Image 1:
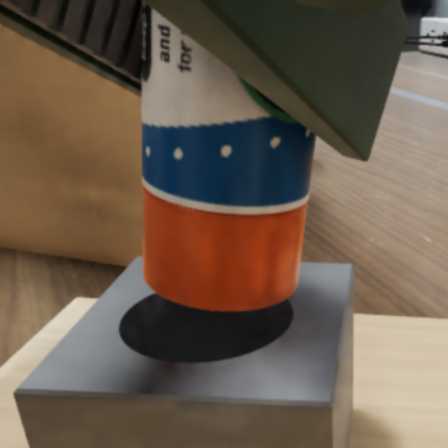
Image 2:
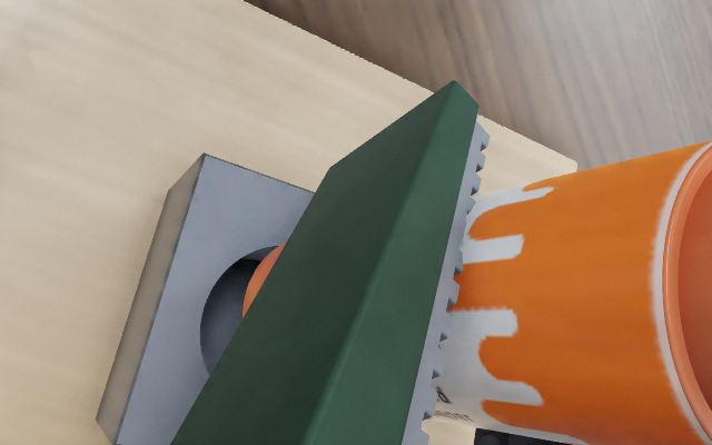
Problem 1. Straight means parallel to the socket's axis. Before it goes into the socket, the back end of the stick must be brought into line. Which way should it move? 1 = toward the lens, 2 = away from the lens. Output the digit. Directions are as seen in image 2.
1
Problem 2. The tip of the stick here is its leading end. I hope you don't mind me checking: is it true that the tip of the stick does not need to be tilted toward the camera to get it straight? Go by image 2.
Yes
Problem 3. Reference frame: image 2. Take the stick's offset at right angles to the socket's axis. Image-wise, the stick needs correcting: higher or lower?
Lower
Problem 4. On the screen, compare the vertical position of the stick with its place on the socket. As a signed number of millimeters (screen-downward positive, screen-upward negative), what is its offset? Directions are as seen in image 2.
-2.7 mm
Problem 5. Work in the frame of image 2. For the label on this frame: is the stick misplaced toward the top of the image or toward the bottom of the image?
Top
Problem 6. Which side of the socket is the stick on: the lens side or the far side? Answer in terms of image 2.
the far side
